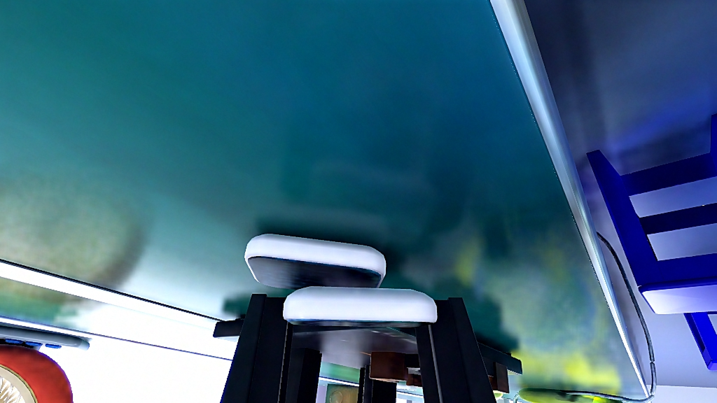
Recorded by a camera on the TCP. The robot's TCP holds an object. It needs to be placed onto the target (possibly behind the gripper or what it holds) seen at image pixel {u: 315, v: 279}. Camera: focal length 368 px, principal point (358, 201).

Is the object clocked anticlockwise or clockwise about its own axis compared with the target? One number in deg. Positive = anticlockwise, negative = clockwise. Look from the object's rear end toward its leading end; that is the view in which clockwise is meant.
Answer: -1

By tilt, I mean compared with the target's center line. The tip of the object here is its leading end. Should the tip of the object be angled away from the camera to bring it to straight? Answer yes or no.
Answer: yes

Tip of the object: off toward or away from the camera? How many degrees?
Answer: Toward, 8°

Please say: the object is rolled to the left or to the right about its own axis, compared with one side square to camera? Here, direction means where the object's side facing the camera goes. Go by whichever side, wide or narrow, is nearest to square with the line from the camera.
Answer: right

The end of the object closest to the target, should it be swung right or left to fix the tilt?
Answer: It should be swung right.

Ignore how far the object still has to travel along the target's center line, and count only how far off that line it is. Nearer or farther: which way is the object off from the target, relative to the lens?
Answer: Nearer

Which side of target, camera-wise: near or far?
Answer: Near.

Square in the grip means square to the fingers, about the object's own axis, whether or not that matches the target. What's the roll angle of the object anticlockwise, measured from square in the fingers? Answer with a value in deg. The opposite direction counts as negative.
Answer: -2
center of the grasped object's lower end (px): (358, 291)
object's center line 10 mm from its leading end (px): (357, 322)
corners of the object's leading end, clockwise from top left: (295, 283), (428, 287), (406, 298), (299, 295)
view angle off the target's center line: 74°
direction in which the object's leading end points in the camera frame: [0.02, -0.93, 0.36]
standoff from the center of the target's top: 4 mm
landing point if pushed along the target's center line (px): (359, 281)
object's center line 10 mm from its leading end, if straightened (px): (355, 321)
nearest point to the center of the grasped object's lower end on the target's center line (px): (313, 290)
